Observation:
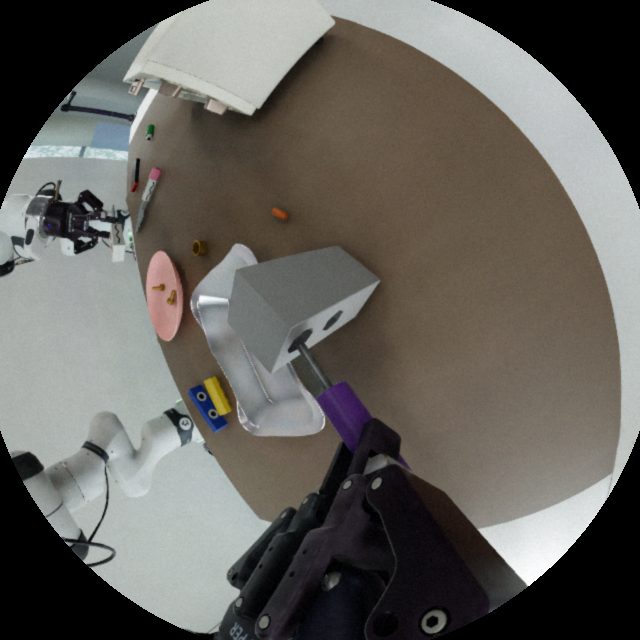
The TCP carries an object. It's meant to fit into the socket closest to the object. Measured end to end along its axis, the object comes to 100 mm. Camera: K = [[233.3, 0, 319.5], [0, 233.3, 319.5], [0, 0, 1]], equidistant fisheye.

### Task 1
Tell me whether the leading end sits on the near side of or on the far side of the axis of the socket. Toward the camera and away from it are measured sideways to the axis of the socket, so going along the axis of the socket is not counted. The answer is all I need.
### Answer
Near side
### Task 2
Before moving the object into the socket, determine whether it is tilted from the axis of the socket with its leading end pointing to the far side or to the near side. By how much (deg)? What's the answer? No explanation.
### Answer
Far side, 13°
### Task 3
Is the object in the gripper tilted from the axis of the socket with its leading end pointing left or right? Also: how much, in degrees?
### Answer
Right, 10°
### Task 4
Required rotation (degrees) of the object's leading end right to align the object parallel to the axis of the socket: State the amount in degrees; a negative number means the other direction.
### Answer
-10
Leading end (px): [300, 345]
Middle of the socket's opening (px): [300, 340]
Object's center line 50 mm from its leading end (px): [344, 411]
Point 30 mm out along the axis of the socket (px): [332, 372]
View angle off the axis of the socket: 75°
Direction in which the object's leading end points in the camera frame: [-0.53, -0.70, 0.49]
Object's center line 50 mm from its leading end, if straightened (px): [357, 401]
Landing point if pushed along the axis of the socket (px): [296, 340]
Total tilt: 16°
